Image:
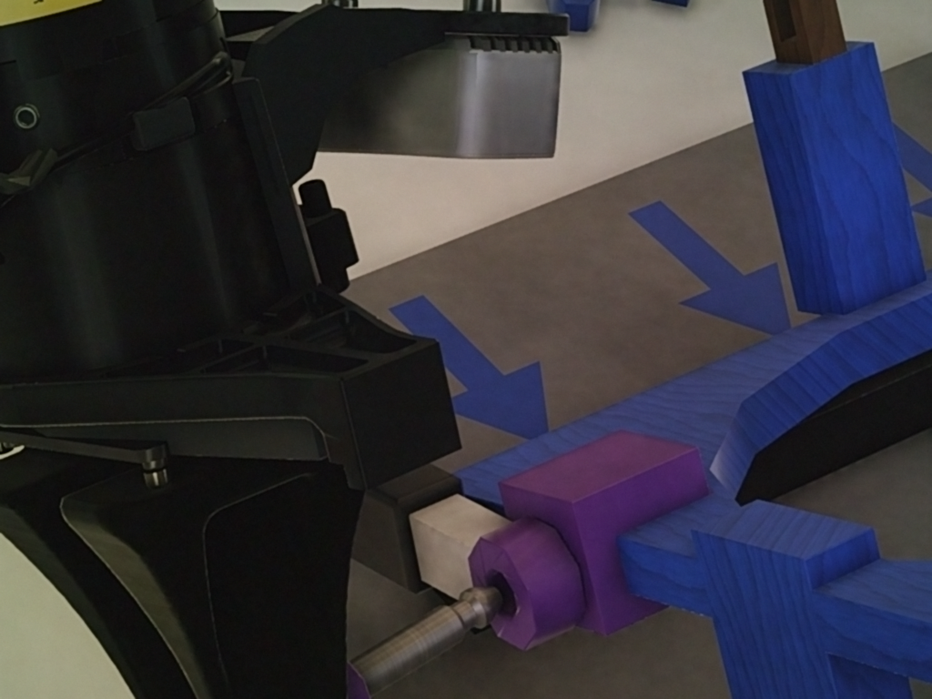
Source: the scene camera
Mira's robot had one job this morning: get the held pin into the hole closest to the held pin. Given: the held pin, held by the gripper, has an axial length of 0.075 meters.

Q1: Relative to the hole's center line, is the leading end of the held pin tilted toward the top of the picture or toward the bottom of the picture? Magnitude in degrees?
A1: up, 5.0°
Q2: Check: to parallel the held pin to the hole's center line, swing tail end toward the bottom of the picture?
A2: no
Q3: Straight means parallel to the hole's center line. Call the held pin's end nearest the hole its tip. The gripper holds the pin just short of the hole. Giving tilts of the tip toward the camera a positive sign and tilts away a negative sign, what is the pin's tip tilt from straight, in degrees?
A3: -3.5°
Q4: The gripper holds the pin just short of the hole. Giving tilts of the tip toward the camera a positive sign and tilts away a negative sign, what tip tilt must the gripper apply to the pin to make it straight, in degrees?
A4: +3.5°
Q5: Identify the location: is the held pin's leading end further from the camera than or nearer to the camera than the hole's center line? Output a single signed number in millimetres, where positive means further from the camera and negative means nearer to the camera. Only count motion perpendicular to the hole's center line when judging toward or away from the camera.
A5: 0
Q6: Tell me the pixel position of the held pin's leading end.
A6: (496, 595)
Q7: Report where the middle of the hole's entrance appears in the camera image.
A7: (501, 593)
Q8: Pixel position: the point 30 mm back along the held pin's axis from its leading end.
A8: (377, 668)
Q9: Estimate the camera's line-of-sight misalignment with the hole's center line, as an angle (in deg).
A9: 64.7°
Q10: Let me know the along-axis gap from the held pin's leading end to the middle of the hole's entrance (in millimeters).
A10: 1 mm
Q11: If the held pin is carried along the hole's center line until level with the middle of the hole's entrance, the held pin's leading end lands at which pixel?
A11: (501, 592)
